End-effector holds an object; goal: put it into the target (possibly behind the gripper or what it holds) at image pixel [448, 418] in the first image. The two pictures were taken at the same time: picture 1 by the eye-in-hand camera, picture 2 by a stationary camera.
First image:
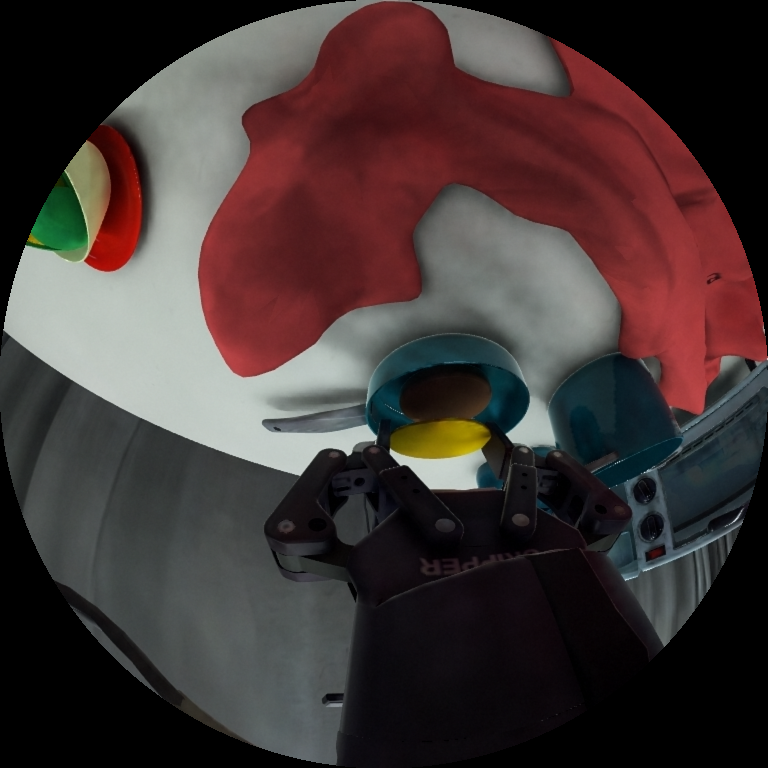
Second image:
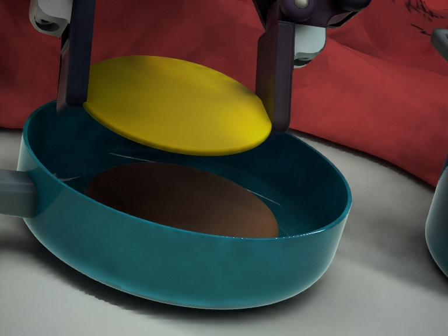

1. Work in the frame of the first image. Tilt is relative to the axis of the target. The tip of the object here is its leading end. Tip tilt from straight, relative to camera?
4° toward the camera.
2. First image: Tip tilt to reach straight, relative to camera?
4° away from the camera.
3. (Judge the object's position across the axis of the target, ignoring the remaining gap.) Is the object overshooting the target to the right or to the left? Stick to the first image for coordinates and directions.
left
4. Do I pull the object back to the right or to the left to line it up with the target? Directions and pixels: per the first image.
right
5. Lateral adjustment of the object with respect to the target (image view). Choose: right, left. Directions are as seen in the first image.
Right
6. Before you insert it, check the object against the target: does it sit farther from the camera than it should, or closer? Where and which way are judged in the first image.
Closer
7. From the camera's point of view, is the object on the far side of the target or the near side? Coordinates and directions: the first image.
The near side
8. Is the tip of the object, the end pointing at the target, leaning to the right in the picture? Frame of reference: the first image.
Yes
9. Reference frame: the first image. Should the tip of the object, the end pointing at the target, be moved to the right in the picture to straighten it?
No
